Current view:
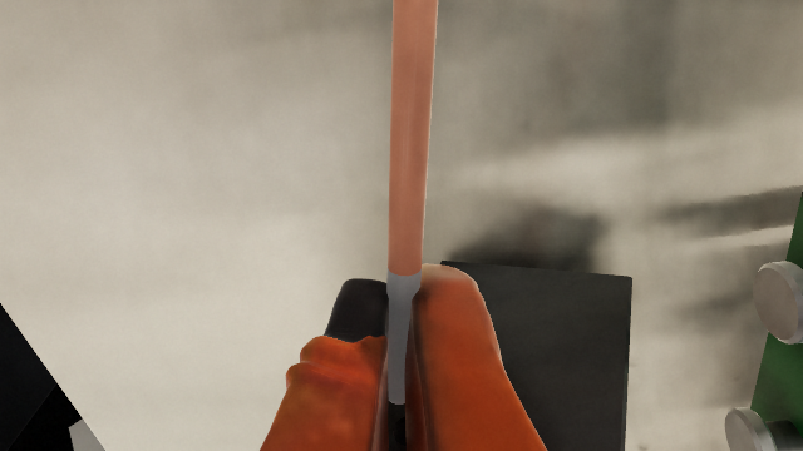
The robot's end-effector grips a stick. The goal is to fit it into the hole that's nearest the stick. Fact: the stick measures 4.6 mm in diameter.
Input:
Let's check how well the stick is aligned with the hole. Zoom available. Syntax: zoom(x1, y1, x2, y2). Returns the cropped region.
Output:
zoom(310, 261, 500, 451)
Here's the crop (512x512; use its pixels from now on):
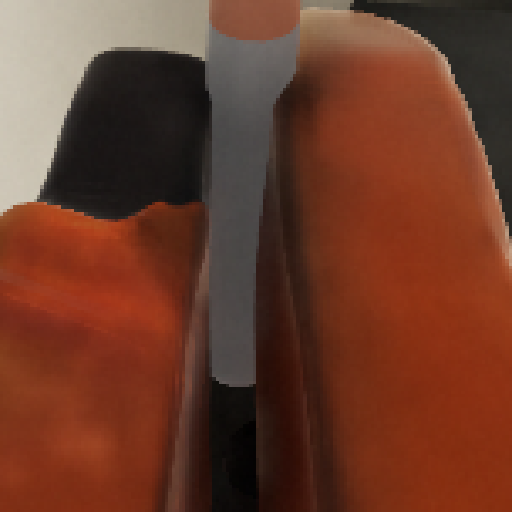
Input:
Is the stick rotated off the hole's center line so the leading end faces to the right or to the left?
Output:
Left
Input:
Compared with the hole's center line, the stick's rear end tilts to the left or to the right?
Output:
Right
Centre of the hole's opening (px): (269, 455)
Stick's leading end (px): (238, 369)
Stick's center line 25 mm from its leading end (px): (253, 19)
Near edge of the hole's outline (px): (279, 496)
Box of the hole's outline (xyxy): [222, 416, 316, 497]
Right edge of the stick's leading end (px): (276, 364)
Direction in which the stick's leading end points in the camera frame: [-0.03, 0.86, 0.51]
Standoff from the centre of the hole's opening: 8 mm
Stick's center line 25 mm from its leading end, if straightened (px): (150, 25)
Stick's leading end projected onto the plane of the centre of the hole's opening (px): (261, 457)
